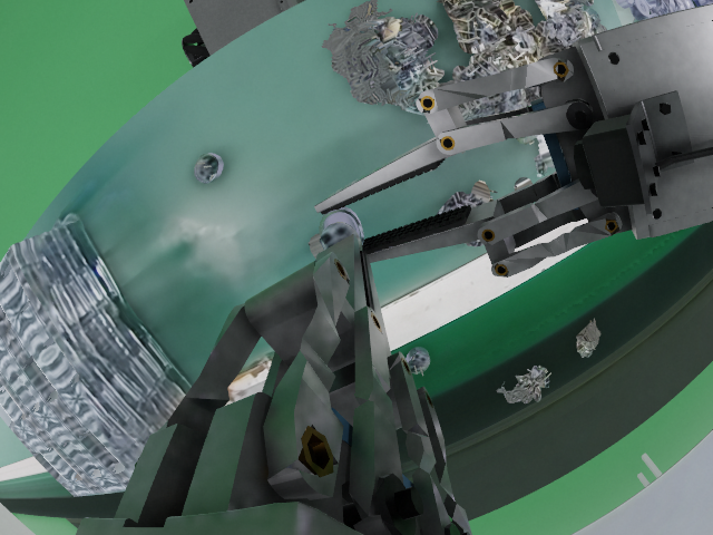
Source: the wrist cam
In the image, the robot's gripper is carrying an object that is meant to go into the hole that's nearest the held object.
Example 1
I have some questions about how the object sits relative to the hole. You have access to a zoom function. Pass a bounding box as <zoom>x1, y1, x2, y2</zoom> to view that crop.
<zoom>290, 200, 410, 320</zoom>
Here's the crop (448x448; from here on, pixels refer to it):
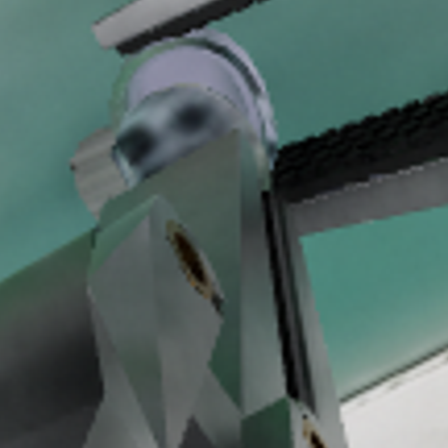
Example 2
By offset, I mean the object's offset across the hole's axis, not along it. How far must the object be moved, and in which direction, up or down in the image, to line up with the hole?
3.5 mm up
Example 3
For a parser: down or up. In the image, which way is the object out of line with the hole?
down
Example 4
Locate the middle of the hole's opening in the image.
(194,128)
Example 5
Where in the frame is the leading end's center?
(193,162)
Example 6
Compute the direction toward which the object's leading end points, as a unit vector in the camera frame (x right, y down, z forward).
[-0.03, -0.42, 0.91]
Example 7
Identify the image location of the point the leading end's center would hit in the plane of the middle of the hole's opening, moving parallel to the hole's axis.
(194,151)
